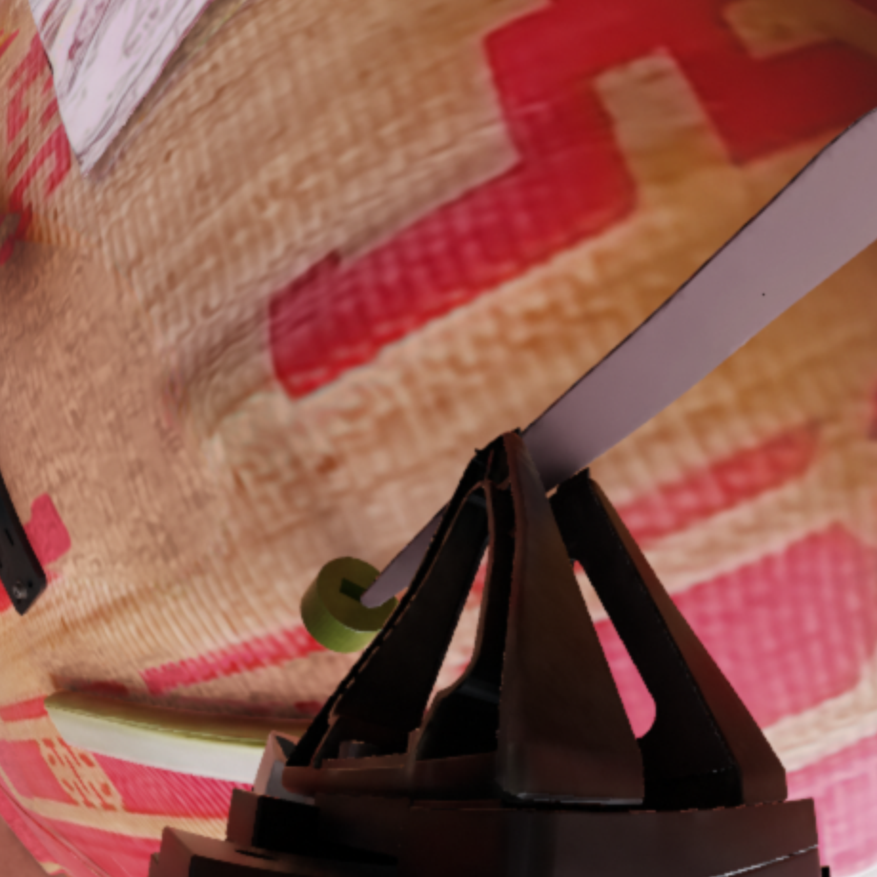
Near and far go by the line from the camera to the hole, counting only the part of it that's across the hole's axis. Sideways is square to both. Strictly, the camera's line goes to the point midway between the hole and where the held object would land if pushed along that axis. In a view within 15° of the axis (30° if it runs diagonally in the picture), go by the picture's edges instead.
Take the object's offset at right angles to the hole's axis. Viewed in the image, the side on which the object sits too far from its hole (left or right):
Right

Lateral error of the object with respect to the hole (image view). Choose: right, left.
Right

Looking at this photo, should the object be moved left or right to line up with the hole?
It should be moved left.

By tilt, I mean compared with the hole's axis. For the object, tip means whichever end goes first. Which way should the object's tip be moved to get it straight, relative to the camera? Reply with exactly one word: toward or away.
toward

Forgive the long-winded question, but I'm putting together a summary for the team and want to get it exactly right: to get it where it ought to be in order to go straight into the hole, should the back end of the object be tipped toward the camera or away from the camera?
Away

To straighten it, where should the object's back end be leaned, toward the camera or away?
It should be leaned away from the camera.

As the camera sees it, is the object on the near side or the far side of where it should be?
the near side

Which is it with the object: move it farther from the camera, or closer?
Move it farther from the camera, 3.4 mm.

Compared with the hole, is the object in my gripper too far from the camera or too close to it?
It's too close to the camera.

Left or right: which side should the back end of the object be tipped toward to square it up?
Left

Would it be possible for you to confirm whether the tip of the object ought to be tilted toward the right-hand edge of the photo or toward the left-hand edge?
It ought to be tilted toward the right-hand edge.
